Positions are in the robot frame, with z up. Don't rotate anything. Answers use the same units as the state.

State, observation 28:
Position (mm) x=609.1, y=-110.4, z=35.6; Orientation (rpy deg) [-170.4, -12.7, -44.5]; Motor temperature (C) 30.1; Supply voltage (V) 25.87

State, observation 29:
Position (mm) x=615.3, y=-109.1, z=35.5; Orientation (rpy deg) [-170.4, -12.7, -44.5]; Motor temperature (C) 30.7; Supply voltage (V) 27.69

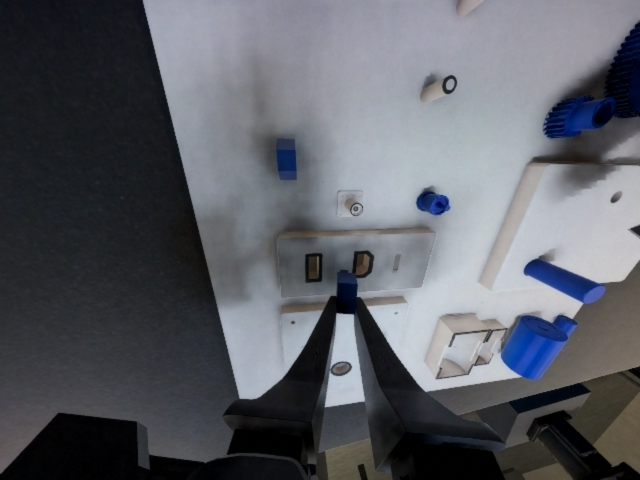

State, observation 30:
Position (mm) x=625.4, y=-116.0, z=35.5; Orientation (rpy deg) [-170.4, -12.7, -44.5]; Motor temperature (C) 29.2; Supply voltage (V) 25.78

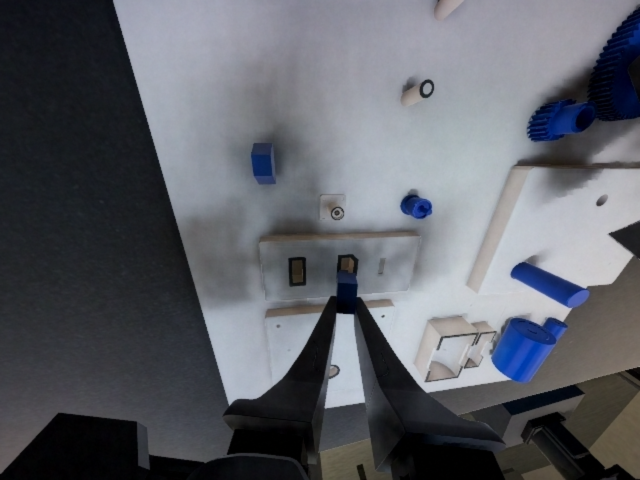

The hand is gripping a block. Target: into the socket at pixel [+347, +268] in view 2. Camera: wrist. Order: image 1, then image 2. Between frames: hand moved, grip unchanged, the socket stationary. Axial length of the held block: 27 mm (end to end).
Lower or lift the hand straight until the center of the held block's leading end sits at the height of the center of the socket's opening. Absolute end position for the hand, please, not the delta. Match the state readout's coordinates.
x=625.4, y=-116.0, z=32.5

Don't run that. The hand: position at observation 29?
x=615.3, y=-109.1, z=35.5
